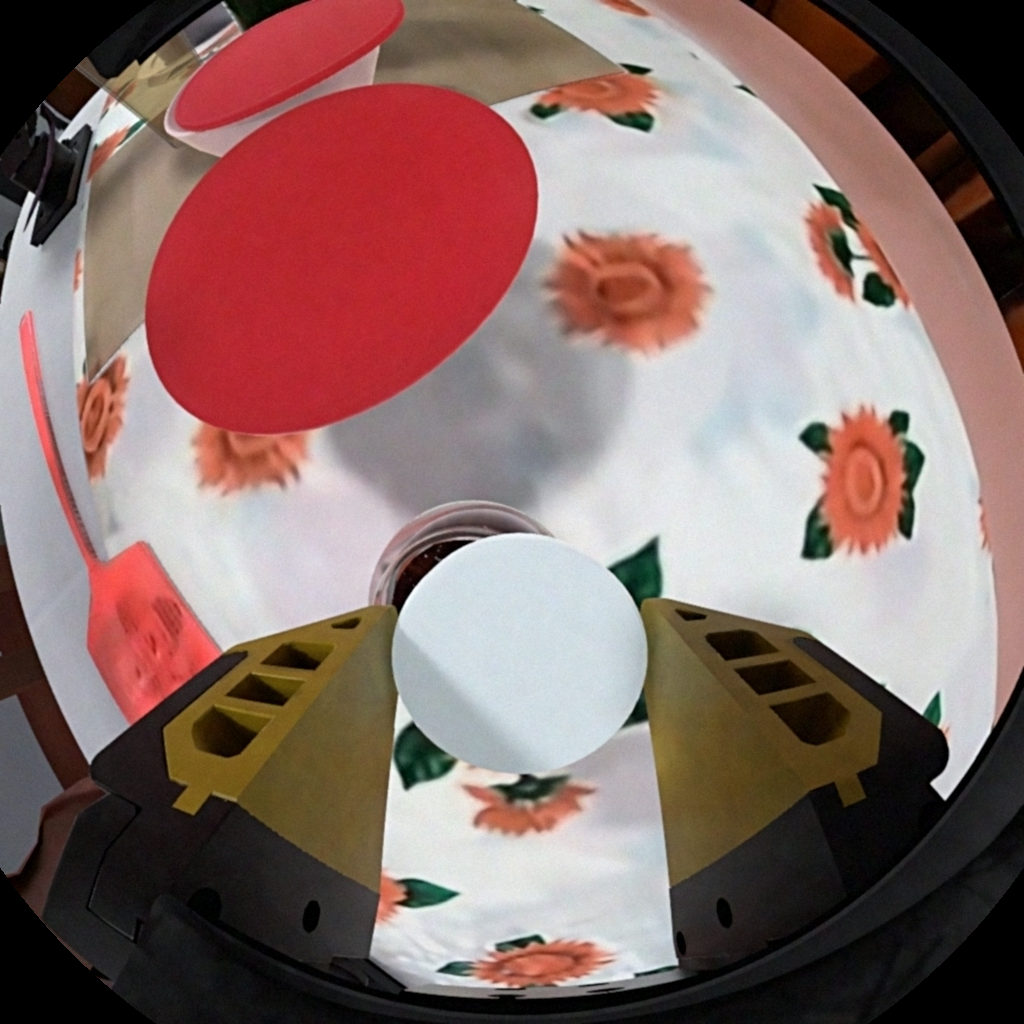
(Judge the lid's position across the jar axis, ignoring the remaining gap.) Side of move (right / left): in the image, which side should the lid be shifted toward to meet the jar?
Left
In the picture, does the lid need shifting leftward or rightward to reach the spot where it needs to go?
It needs shifting leftward.
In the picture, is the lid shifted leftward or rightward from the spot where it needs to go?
It's shifted rightward.
